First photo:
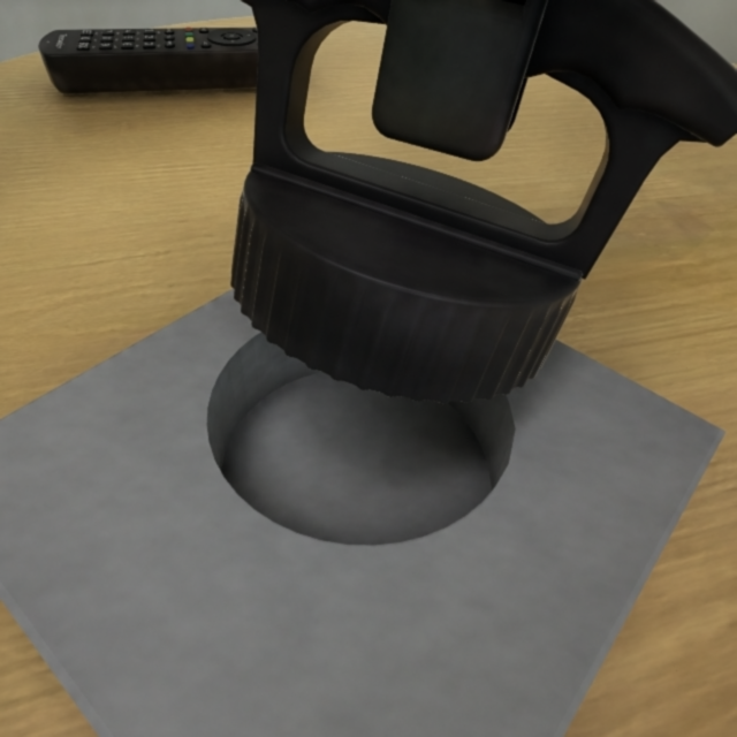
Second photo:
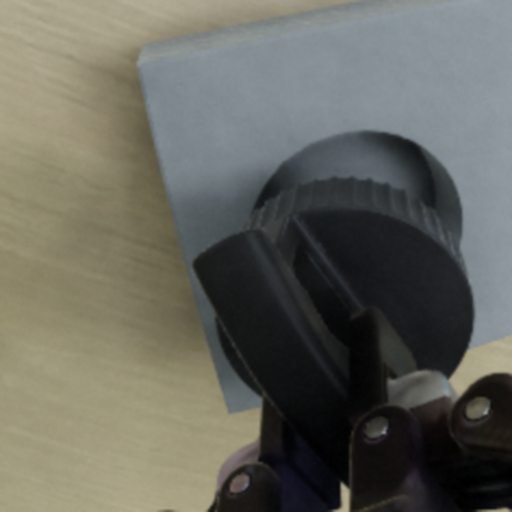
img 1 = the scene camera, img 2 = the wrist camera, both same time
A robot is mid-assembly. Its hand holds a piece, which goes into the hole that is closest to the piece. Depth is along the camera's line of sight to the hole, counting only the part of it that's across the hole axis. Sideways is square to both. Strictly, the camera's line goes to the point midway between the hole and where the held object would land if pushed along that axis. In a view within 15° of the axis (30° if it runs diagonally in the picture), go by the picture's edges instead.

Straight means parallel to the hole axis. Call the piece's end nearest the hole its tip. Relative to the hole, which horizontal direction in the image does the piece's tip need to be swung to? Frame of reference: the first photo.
Right
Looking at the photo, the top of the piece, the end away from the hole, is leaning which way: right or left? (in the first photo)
right
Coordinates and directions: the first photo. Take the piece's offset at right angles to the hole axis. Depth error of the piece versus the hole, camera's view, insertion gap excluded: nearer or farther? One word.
farther
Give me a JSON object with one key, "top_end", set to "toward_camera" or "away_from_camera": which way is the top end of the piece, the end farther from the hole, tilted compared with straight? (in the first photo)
{"top_end": "away_from_camera"}
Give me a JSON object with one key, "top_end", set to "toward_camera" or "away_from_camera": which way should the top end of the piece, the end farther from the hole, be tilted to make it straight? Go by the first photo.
{"top_end": "toward_camera"}
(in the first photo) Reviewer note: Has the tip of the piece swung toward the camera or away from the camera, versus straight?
The tip has swung 11° toward the camera.
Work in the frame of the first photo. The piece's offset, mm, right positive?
4.1 mm
